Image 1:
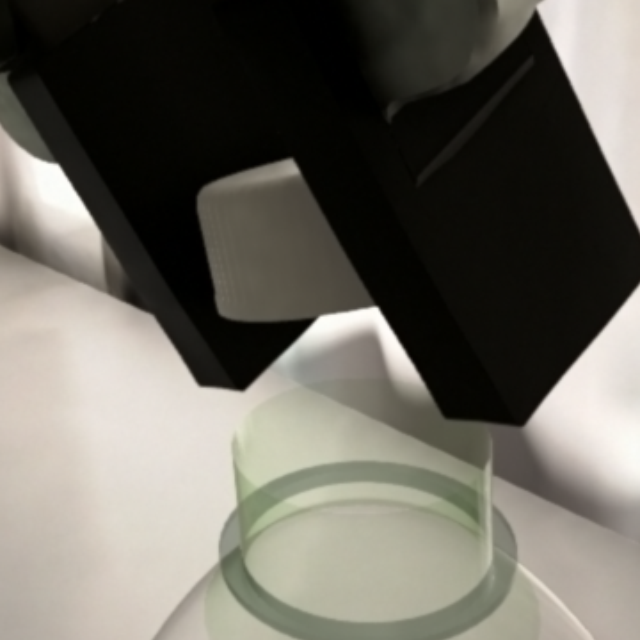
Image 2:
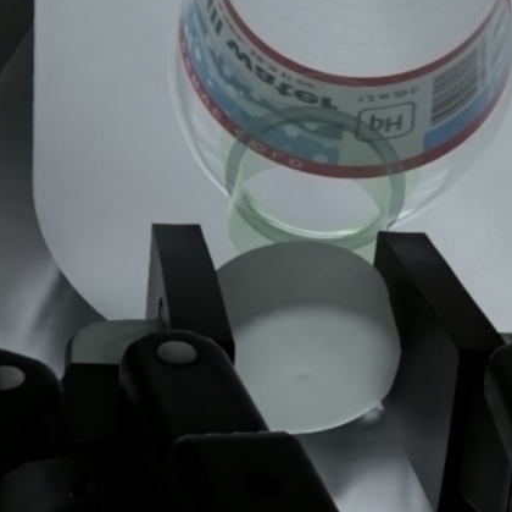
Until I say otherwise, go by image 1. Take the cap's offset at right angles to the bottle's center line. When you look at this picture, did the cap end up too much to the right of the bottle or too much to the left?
right
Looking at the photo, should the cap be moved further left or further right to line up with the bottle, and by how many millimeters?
Further left, 1 mm
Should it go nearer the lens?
Yes
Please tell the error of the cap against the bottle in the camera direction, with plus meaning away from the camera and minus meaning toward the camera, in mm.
+2 mm
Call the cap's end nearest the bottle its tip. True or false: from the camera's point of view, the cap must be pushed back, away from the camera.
False
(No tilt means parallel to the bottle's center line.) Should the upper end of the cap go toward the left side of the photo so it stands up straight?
No
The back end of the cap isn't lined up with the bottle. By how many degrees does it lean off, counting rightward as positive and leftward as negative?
-10°
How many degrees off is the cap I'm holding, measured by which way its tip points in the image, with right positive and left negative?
10°
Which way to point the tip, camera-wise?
Away from the camera.
